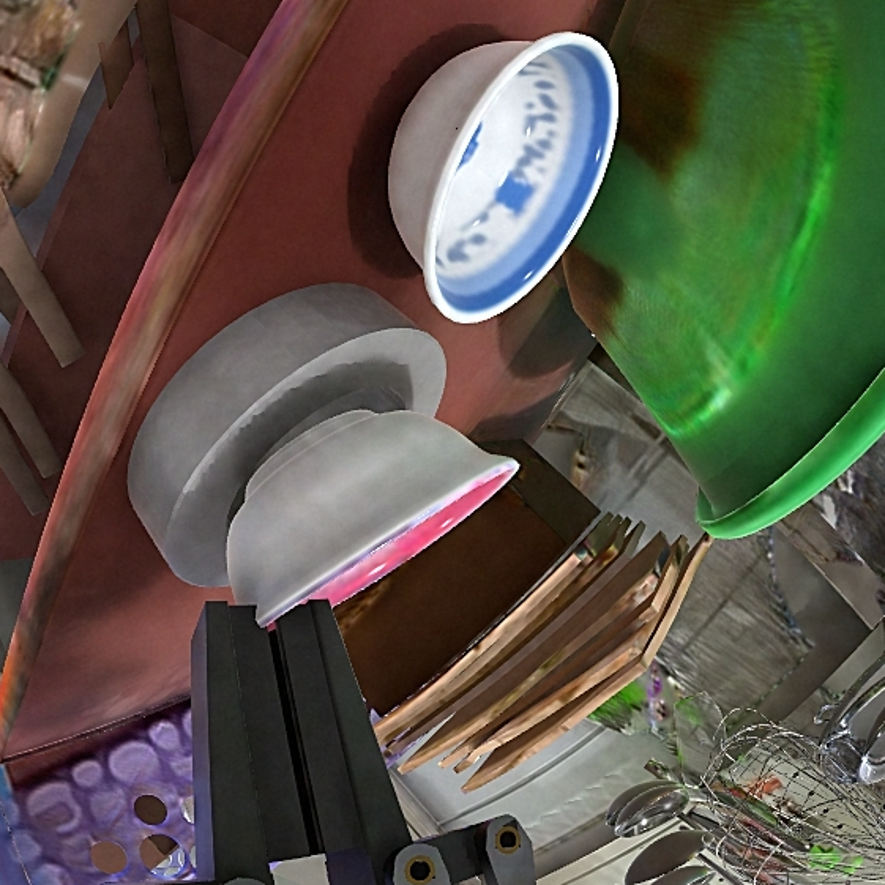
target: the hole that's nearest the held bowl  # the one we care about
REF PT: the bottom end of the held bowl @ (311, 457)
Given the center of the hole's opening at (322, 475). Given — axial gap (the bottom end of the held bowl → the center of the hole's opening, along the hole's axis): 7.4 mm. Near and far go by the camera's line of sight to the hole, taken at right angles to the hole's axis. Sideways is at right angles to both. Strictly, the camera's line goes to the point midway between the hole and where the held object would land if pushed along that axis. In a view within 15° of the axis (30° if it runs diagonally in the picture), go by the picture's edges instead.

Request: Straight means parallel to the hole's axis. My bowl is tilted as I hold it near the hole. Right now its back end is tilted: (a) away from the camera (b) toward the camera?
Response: a
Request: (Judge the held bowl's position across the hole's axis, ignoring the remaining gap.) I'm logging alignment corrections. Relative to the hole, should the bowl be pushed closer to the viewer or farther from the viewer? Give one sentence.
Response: It should be pushed farther from the viewer.
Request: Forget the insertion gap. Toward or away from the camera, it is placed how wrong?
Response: Too much toward the camera
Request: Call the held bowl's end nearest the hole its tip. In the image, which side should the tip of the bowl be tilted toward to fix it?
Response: Left
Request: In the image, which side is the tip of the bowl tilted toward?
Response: Right
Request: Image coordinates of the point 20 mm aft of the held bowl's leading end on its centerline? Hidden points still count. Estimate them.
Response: (351, 517)
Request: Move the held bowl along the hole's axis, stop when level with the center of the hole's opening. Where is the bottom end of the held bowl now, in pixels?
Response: (296, 439)
